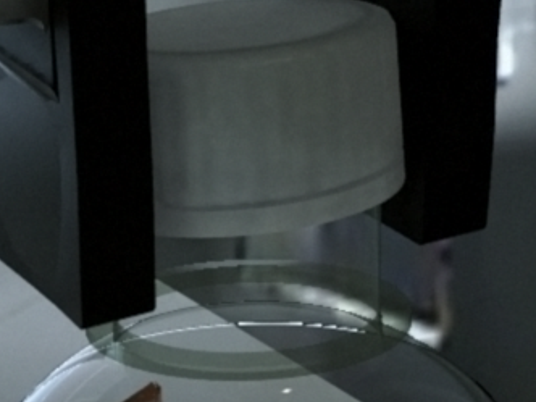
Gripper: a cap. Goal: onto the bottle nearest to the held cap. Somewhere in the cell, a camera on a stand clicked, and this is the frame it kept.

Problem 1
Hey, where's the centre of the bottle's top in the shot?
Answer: [246, 305]
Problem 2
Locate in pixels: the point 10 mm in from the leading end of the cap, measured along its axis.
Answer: [234, 77]
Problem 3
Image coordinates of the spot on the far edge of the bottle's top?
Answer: [244, 256]
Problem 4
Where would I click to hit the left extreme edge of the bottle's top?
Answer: [83, 310]
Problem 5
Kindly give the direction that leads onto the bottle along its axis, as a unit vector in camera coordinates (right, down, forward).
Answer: [0.06, 0.96, 0.28]
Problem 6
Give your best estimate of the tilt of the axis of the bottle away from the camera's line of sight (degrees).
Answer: 71
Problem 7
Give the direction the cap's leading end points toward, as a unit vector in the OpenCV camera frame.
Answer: [0.10, 0.95, 0.29]
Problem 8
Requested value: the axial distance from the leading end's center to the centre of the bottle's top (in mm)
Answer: 11
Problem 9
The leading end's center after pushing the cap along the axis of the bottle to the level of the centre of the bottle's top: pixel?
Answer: [247, 307]
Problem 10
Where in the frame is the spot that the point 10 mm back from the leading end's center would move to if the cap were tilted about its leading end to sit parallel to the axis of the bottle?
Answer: [238, 76]
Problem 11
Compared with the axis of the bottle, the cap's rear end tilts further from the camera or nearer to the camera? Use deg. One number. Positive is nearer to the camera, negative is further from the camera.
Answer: 1
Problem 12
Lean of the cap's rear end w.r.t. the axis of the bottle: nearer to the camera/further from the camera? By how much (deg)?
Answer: 1 degree nearer
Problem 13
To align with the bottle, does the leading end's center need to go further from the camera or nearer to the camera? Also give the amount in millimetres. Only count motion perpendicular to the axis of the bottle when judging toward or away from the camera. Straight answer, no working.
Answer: 0 mm
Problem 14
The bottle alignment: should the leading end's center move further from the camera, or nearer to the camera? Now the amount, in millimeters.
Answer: 0 mm
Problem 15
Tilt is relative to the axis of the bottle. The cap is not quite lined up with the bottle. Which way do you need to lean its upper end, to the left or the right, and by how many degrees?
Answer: To the right, 2°
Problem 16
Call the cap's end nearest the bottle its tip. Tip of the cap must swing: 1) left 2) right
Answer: 1
